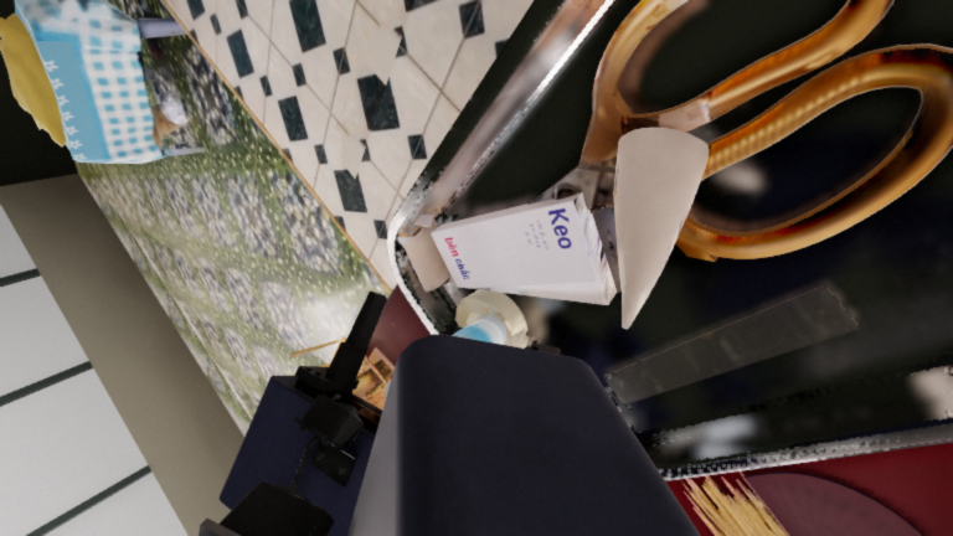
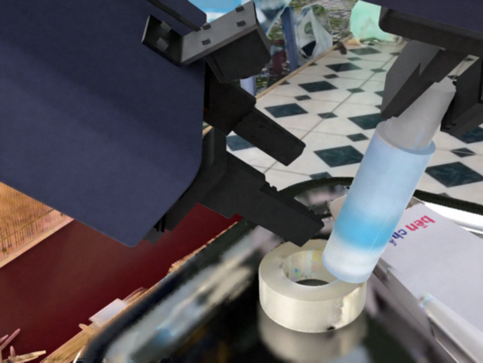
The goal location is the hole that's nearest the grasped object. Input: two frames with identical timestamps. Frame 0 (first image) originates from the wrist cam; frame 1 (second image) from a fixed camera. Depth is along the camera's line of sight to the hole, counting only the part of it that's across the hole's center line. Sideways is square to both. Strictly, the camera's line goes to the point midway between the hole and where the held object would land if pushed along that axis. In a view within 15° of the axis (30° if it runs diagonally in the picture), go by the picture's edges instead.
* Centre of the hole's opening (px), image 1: (482, 332)
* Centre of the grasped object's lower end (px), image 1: (490, 333)
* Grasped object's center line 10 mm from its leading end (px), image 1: (482, 338)
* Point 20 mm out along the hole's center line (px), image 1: (461, 347)
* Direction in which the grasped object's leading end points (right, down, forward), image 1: [0.46, -0.18, 0.87]
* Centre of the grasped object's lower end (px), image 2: (346, 264)
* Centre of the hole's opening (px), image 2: (312, 267)
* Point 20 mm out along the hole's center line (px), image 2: (313, 228)
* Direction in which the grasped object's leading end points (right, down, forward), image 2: [-0.23, 0.79, 0.57]
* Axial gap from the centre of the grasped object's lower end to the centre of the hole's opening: 9.5 mm
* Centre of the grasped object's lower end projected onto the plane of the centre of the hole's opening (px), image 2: (345, 282)
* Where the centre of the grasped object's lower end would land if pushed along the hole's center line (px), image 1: (499, 325)

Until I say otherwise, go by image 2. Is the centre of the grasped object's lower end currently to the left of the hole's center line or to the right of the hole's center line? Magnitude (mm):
14.3 mm right

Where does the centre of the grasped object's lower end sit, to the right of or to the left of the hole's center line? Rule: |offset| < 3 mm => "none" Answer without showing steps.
Right

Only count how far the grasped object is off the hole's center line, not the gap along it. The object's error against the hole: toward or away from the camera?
Toward

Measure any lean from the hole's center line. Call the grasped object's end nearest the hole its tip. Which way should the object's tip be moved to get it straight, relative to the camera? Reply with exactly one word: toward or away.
toward

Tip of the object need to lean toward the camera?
Yes

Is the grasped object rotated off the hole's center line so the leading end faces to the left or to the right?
Left
